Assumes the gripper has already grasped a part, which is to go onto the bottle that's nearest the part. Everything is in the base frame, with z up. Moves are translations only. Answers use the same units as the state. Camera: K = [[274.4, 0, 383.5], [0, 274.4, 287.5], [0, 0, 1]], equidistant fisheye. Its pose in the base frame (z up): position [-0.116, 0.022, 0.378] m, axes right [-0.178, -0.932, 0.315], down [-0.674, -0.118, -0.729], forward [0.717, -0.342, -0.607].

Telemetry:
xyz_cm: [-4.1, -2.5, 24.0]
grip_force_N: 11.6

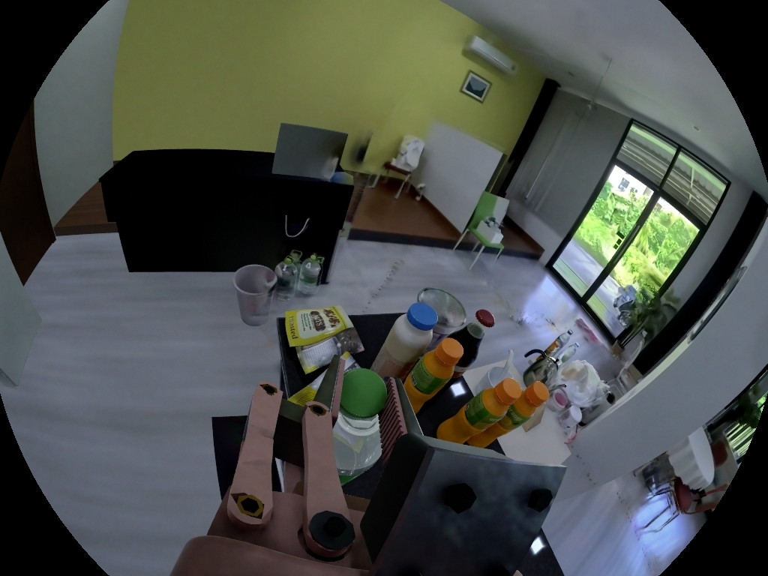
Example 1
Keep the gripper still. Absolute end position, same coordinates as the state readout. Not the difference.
[-4.1, -2.5, 24.0]
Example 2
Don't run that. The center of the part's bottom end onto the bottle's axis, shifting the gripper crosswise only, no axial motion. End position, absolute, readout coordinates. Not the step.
[-4.5, -3.0, 24.0]
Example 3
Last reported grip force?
11.6 N
